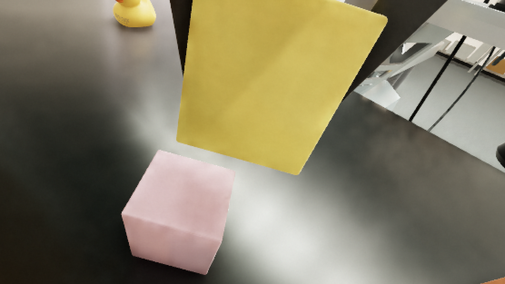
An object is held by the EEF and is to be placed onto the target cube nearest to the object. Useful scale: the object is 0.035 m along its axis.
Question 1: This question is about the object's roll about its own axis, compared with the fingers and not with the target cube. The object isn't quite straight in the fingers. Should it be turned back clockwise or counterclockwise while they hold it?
It should be turned back clockwise, 2 degrees.
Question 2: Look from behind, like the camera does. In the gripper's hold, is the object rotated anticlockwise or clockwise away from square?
It's rotated anticlockwise by 2 degrees.
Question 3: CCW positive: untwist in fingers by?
-2°
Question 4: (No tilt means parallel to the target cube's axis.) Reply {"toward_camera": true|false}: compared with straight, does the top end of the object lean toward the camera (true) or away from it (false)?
{"toward_camera": false}
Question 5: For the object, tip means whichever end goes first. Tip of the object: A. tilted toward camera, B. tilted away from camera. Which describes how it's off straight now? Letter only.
A
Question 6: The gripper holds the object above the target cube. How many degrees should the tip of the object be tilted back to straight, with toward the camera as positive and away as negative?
-11°
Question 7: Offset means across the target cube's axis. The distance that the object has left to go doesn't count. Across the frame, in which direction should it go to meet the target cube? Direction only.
left
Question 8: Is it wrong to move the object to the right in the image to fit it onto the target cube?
Yes
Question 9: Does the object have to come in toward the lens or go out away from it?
in
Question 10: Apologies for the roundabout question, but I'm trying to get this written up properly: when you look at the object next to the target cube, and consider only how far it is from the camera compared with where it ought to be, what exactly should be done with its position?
Move it closer to the camera
